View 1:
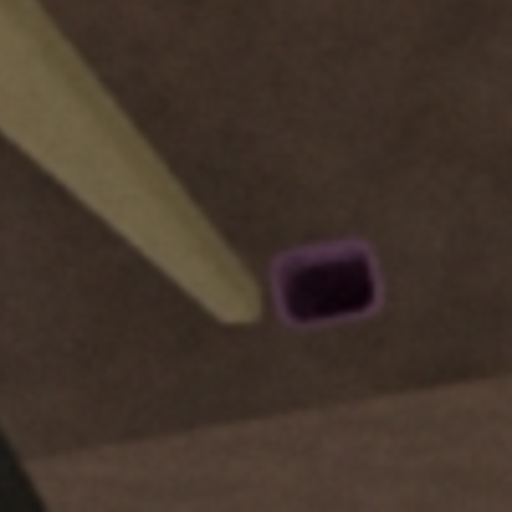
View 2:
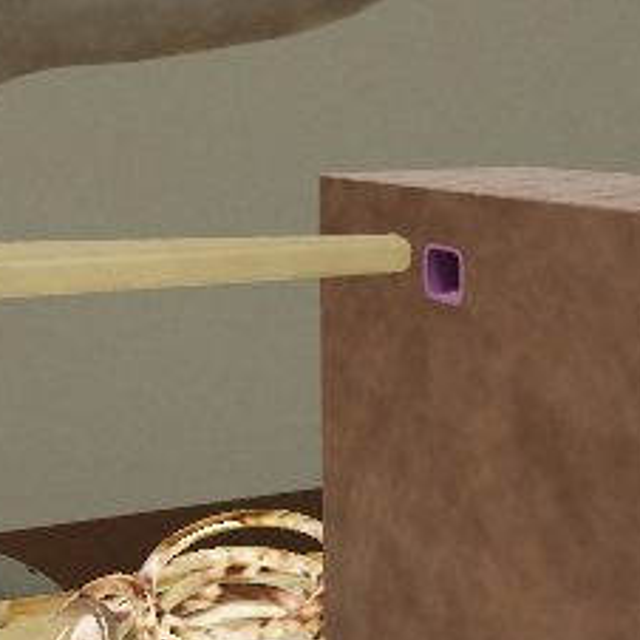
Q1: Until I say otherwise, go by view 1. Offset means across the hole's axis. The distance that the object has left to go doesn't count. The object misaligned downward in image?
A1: Yes
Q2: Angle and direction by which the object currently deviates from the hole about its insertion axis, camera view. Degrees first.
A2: 7.0° clockwise
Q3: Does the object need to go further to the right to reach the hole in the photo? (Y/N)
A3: Y
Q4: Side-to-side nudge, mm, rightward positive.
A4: 3.9 mm
